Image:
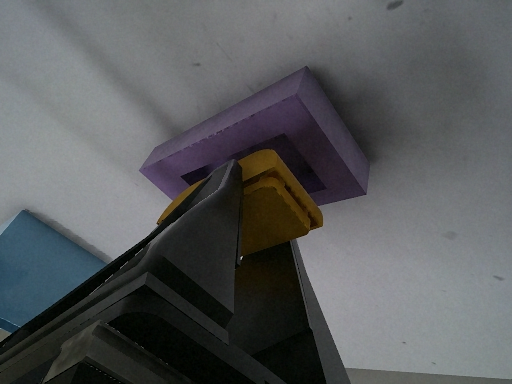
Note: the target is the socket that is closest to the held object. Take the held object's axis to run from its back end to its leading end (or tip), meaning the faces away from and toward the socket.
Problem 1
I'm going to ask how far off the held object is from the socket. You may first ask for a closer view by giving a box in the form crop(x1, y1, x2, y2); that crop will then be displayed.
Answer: crop(120, 90, 360, 330)
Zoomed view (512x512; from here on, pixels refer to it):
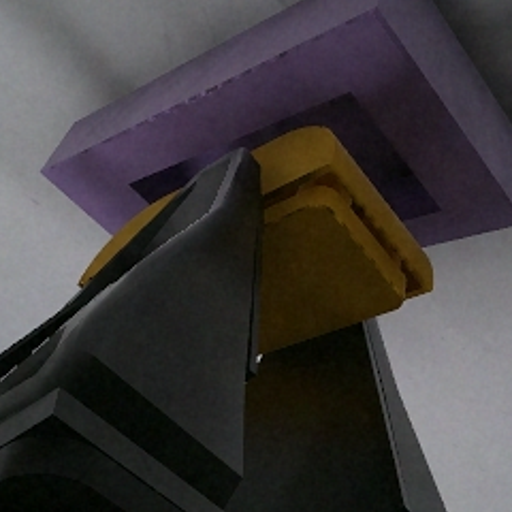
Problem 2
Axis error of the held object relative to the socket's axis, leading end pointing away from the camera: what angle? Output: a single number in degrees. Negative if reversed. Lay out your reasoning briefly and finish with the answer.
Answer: If it were straight, the held object would be seen about 53° from end-on
It's seen about 43° from end-on
Its back end leans 53 - 43 = 10° towards the camera, so its leading end points away from the camera
Final answer: 10
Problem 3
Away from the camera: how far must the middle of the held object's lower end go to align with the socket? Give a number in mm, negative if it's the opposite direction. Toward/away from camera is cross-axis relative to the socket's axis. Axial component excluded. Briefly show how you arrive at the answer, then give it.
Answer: Leading end at (265,223), socket at (273,196)
Gap along the axis ≈ 8.7 mm
Pushed straight in, it lands at (277,193)
Its miss has a component of 4.5 px towards the camera
Scale that way ≈ 2.92 px/mm
Offset = 4.5 / 2.92 = 1.5 mm
Final answer: 1.5
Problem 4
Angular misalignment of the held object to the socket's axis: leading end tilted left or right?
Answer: Left
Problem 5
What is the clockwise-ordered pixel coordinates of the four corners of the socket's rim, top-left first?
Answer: (127,184), (350,91), (442,210), (219,270)
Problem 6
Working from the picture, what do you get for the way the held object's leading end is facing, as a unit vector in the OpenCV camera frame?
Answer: [0.20, -0.64, 0.74]
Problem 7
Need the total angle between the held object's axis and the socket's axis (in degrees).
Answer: 10
